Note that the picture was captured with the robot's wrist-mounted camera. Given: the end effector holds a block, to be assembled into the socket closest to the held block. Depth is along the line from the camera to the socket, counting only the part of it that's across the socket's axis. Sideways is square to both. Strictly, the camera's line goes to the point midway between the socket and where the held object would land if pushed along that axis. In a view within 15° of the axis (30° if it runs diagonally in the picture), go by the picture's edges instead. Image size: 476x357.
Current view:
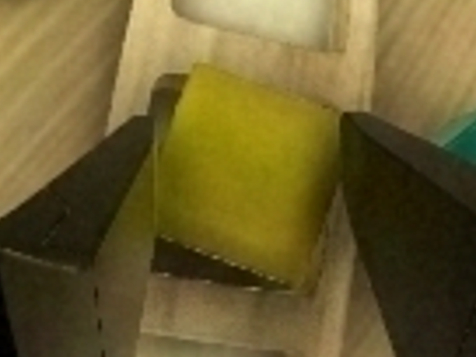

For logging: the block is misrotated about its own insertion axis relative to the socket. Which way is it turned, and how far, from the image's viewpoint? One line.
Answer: clockwise 12 degrees
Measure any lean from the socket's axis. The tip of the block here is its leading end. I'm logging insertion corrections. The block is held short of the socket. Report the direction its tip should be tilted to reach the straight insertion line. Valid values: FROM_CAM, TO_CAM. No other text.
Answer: TO_CAM
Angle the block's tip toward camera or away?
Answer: toward
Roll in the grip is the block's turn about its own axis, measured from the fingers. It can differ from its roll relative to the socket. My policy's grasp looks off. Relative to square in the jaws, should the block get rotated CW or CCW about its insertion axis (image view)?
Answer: CCW
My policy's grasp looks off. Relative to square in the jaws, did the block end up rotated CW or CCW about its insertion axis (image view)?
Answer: CW
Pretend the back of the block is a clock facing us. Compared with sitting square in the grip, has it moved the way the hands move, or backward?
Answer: It has moved the way the hands move, 22°.
